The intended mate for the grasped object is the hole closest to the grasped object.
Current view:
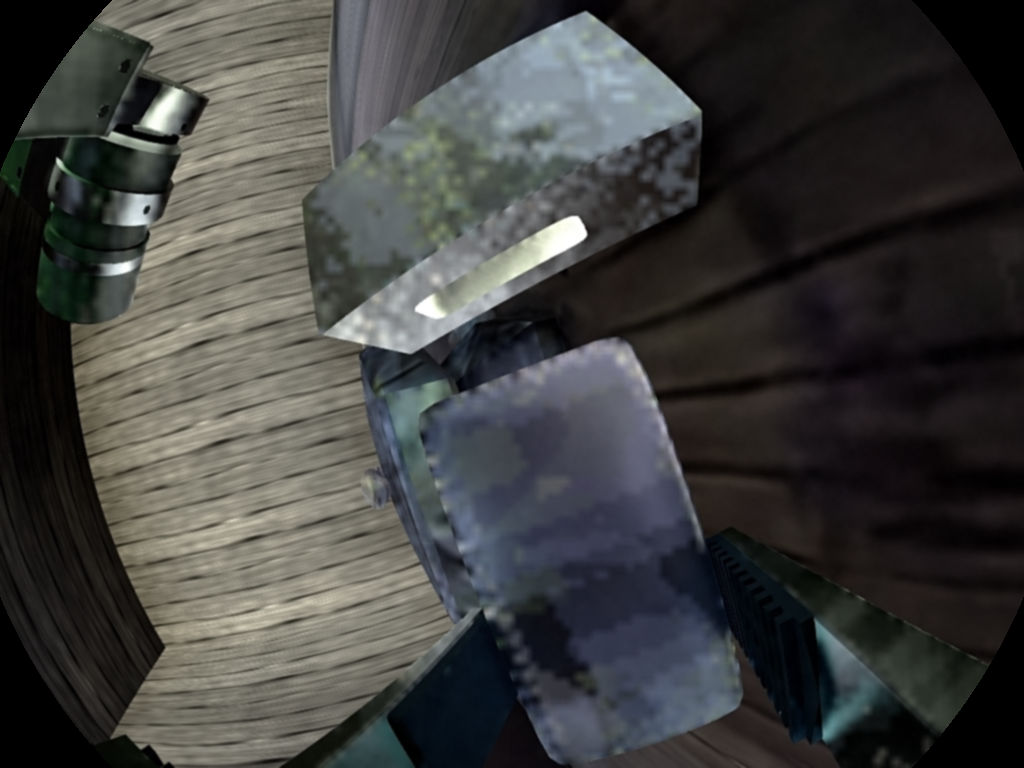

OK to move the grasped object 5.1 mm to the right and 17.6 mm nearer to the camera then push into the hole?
Not yet. That move goes the wrong way. Roll the grasped object 15.4 degrees anticlockwise, as seen from its tail end. Move the grasped object 5.1 mm to the right and 17.6 mm further from the camera. Then slide it straight in.
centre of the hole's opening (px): [499, 271]
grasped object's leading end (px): [520, 375]
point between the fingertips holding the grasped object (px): [613, 622]
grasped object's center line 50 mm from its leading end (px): [595, 581]
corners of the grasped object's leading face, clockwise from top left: [414, 409], [622, 329], [616, 344], [432, 415]
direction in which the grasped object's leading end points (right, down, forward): [-0.33, -0.92, 0.22]
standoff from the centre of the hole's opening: 36.4 mm
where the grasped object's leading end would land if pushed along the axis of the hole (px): [470, 248]
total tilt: 1.2 degrees
